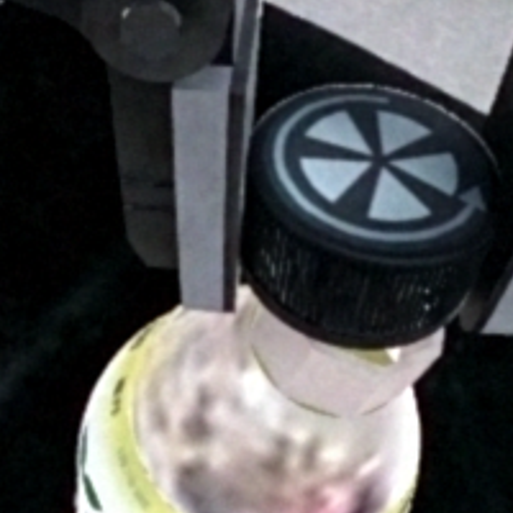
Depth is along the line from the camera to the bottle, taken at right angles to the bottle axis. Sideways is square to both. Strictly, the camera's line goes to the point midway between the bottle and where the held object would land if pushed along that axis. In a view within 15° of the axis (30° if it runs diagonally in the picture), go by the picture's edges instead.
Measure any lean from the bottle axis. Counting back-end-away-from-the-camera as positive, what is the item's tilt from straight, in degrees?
-6 degrees

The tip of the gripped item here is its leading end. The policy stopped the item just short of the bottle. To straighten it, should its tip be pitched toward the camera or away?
Its tip should be pitched toward the camera.

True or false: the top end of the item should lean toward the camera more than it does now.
False

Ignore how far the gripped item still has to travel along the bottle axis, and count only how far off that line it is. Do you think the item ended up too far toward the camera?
No

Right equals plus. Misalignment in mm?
-4 mm

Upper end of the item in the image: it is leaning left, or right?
left

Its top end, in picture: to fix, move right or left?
right
